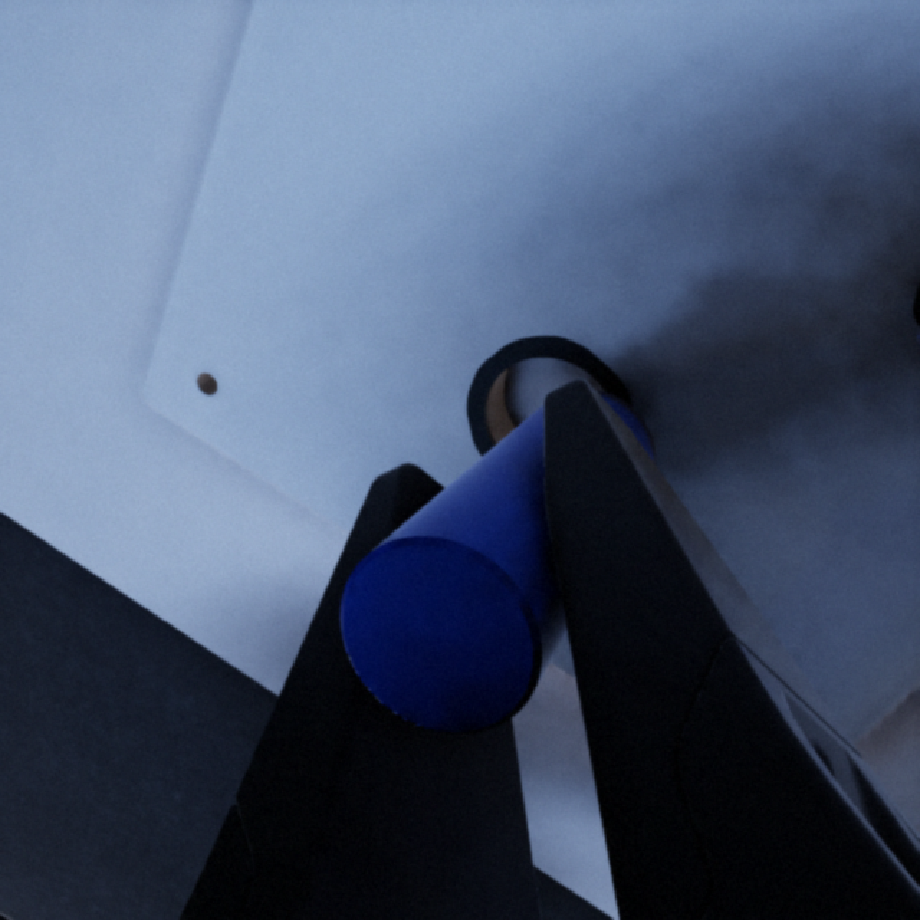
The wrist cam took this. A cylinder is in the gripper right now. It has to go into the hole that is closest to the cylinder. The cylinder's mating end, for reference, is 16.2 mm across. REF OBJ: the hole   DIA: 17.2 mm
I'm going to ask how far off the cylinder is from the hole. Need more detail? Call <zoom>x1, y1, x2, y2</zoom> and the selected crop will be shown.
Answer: <zoom>330, 340, 900, 910</zoom>
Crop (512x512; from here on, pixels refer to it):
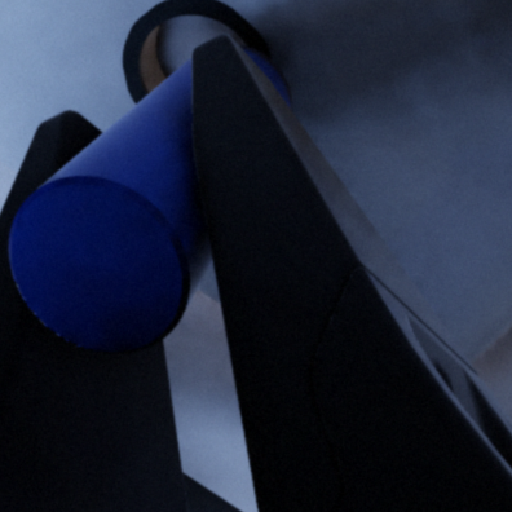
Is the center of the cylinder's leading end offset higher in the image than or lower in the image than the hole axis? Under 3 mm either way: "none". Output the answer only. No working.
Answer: none
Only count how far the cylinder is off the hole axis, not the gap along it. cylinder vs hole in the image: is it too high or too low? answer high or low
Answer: low
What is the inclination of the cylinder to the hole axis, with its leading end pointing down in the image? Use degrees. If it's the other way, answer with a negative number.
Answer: 8
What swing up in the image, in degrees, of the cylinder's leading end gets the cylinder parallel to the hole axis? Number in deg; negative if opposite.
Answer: 8
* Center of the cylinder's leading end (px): [232, 101]
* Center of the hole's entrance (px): [196, 73]
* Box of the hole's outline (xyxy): [138, 15, 257, 128]
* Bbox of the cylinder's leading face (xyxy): [174, 42, 293, 158]
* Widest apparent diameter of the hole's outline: 122 px
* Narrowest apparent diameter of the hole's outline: 108 px
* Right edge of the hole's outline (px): [257, 82]
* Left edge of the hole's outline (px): [137, 64]
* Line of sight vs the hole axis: 28°
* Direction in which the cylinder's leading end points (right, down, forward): [0.35, -0.28, 0.89]
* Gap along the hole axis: 4 mm
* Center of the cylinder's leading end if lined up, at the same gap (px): [187, 86]
